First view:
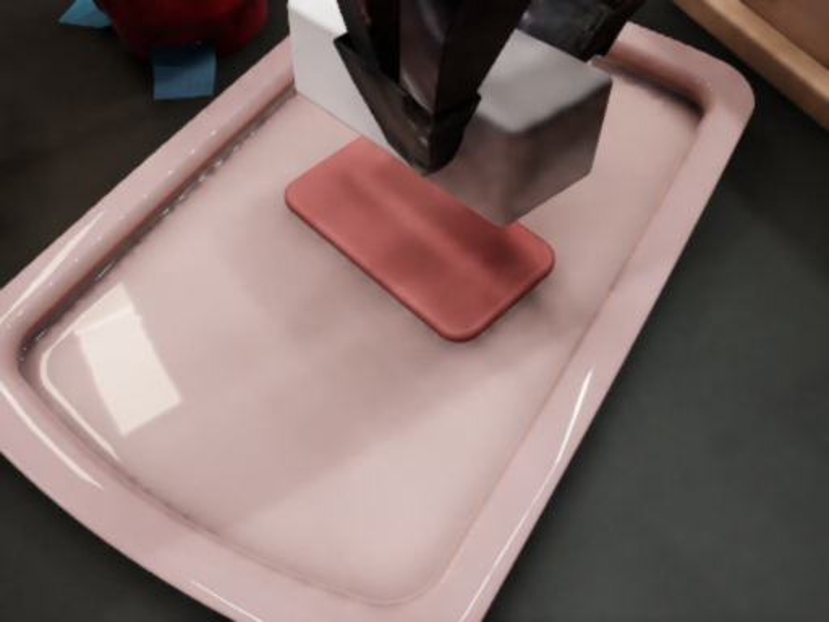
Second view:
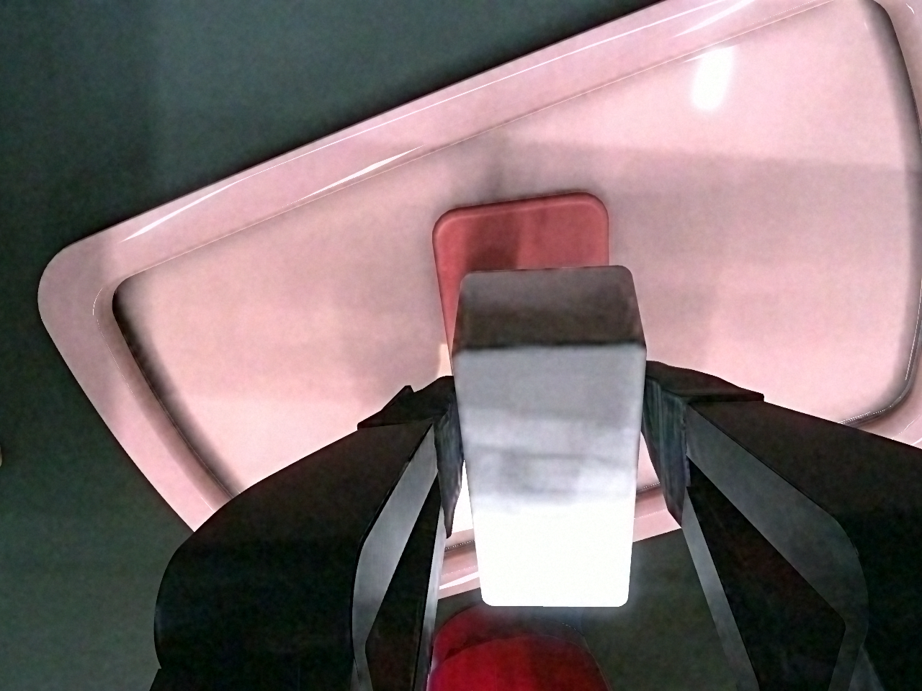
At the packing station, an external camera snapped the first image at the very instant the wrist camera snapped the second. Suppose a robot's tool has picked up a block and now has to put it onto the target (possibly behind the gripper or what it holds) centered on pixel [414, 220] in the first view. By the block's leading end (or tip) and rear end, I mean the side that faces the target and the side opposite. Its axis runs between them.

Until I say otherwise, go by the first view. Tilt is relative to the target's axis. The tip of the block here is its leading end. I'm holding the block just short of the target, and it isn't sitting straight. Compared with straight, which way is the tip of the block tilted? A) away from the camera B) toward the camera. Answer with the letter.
B
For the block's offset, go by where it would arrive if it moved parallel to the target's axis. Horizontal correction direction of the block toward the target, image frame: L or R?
L
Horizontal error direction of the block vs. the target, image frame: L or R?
R
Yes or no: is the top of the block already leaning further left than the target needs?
no
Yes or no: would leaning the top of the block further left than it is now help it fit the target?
yes
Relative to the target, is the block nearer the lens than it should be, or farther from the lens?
Nearer
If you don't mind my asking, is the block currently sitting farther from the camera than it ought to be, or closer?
closer
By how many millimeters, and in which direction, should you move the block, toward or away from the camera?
5.3 mm away from the camera
